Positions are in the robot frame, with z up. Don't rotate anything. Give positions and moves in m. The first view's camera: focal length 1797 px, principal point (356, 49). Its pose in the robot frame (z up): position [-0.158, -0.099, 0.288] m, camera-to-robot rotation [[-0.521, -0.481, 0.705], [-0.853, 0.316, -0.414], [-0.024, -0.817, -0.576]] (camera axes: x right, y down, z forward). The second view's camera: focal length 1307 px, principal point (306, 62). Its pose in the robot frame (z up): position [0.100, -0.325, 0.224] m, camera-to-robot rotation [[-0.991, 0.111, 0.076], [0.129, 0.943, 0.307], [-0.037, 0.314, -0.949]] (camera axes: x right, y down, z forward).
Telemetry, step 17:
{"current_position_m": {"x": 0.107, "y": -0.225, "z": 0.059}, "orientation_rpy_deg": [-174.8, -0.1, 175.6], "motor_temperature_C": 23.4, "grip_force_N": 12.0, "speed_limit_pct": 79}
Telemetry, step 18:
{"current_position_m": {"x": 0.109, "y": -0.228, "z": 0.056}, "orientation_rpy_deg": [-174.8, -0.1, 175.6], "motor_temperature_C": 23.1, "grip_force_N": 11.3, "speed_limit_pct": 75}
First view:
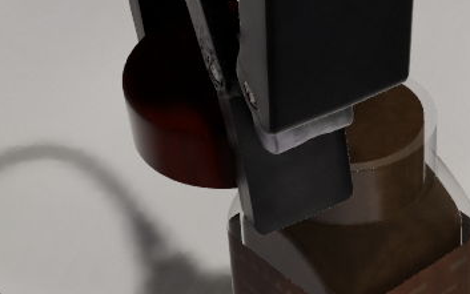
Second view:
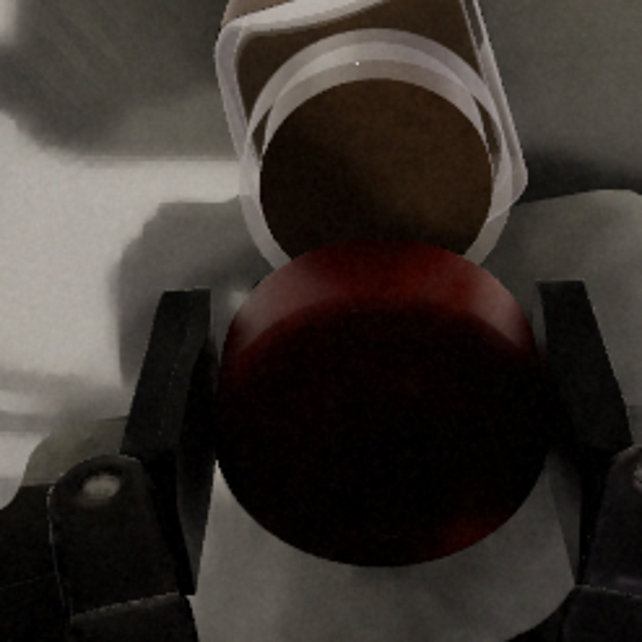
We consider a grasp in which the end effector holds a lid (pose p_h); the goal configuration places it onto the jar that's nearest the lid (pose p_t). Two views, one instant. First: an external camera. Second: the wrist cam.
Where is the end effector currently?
{"x": 0.109, "y": -0.228, "z": 0.056}
